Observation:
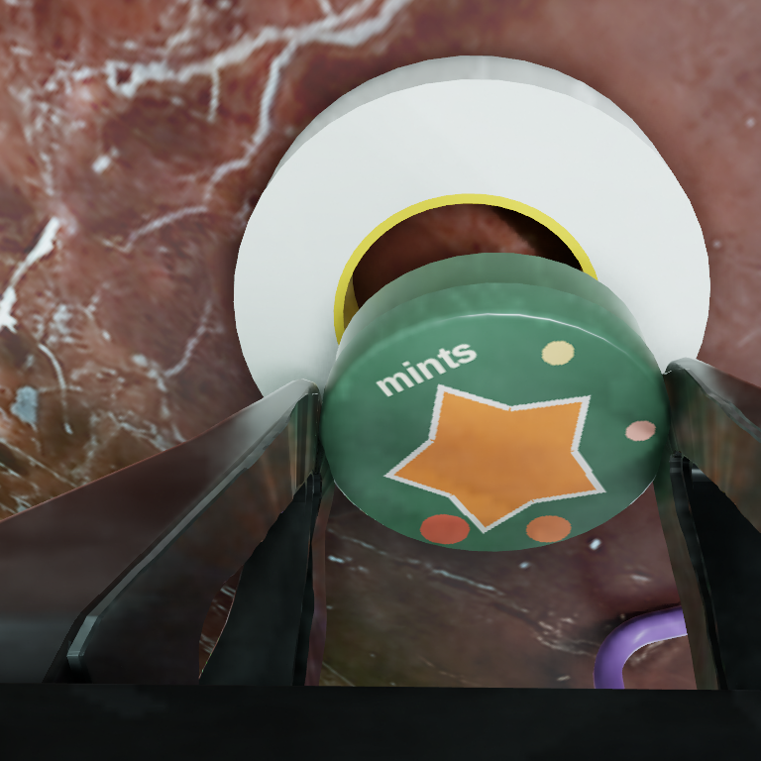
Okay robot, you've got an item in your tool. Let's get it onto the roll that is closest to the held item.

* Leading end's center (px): (488, 376)
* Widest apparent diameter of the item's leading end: 311 px
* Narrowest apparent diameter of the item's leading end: 228 px
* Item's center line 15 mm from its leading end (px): (492, 451)
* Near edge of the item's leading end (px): (482, 248)
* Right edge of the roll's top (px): (710, 307)
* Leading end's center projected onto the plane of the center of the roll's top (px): (486, 353)
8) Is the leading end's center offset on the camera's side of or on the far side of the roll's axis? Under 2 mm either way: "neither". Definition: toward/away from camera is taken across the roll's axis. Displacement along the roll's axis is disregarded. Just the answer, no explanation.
Far side
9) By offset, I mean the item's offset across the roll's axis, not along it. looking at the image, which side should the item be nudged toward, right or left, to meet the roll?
left
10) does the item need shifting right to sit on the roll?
no
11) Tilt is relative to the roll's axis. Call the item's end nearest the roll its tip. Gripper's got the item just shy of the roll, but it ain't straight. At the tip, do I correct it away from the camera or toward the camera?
Away
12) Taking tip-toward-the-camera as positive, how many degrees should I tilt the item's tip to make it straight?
-11 degrees
